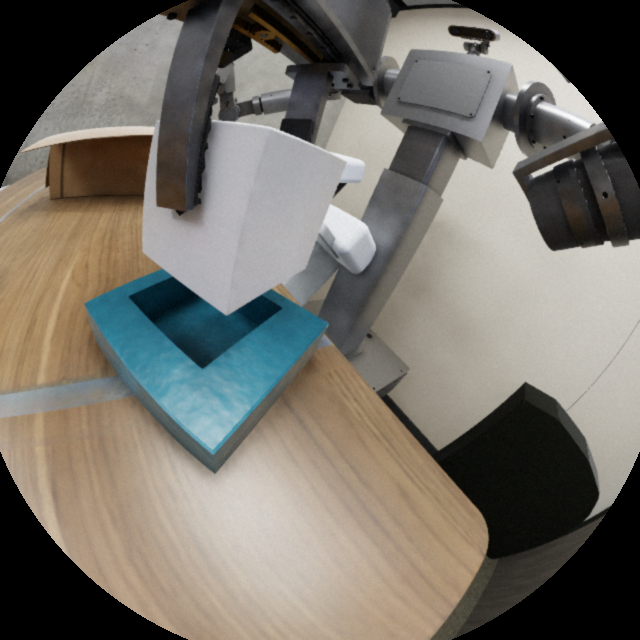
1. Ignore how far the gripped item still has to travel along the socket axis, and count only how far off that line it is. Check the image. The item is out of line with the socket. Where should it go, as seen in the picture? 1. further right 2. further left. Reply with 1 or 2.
2

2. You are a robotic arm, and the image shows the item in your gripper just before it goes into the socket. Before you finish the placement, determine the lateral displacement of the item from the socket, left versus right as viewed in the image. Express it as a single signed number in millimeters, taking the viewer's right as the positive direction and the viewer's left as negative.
+8.5 mm

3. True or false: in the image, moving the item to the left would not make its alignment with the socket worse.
True
